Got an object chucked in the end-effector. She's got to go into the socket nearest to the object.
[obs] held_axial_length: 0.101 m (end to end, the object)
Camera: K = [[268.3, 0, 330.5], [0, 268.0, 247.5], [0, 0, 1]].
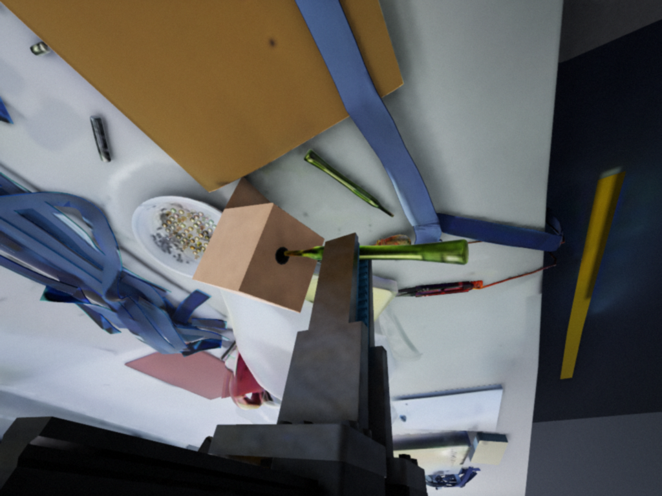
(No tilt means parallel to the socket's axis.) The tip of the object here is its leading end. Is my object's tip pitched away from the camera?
No.

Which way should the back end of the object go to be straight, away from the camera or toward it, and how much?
Toward the camera, 6 degrees.

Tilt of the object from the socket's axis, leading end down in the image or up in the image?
Down

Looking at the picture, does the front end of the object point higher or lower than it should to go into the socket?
lower
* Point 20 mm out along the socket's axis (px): [304, 257]
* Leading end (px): [285, 253]
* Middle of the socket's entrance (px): [282, 255]
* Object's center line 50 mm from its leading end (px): [356, 252]
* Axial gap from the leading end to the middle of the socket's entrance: 0.3 cm
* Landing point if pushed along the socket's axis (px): [283, 253]

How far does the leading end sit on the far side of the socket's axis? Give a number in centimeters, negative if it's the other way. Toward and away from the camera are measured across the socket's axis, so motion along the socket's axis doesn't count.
0.0
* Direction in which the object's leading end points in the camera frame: [-0.81, 0.02, 0.58]
